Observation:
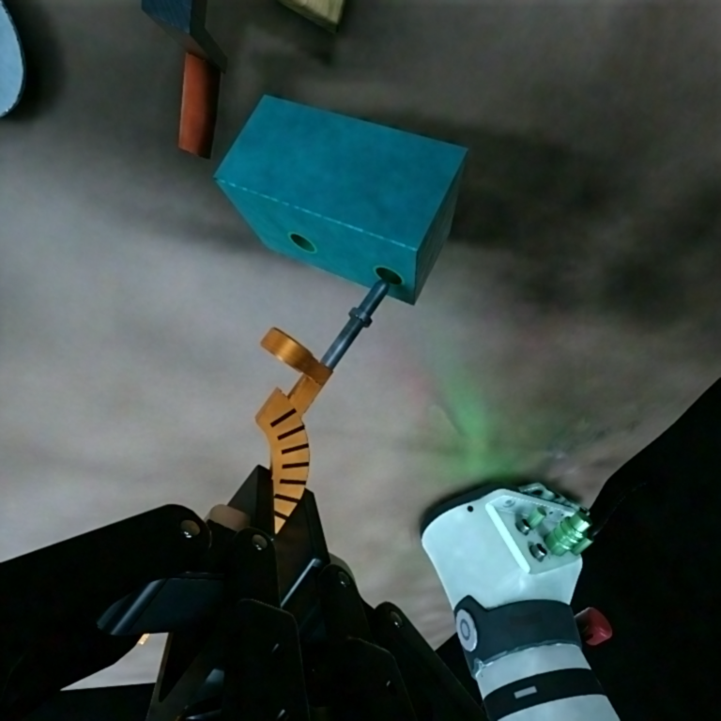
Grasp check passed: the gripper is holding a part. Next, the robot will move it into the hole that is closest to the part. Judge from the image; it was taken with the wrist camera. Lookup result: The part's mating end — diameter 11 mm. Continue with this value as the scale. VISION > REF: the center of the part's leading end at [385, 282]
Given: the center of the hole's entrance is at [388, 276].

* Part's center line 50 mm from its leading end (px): [321, 372]
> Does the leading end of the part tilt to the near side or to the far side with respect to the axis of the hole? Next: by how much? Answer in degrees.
0°
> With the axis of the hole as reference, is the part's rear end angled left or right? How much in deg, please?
Left, 8°
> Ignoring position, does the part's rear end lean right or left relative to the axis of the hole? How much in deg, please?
Left, 8°
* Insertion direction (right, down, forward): [0.44, -0.89, 0.13]
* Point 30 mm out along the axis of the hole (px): [359, 333]
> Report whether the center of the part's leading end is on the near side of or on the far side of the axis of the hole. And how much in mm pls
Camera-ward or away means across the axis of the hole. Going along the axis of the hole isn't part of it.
Far side, 0.1 mm
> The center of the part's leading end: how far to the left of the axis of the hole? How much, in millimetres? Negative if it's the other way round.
0.1
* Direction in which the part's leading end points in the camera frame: [0.56, -0.81, 0.14]
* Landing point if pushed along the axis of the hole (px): [388, 276]
